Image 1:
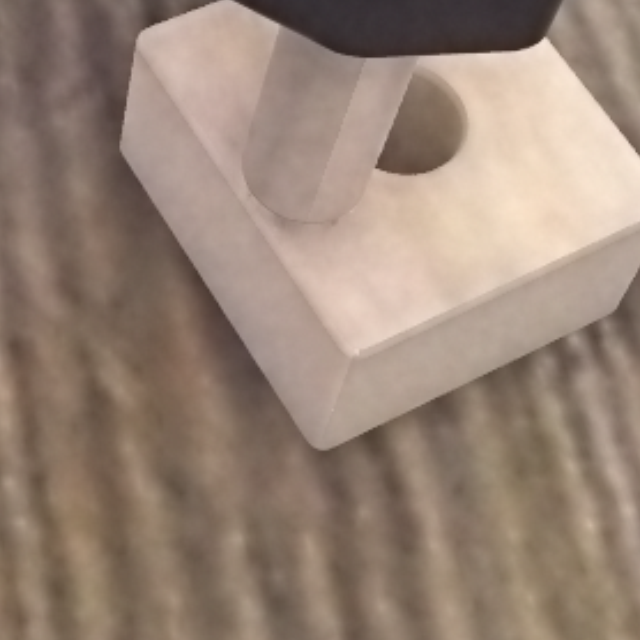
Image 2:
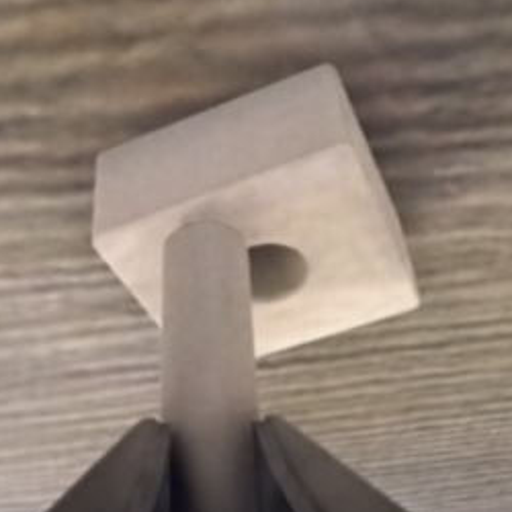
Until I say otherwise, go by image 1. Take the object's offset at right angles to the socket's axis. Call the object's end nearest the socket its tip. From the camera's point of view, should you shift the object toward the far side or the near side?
The far side
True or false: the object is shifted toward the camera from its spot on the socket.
True
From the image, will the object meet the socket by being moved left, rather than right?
No
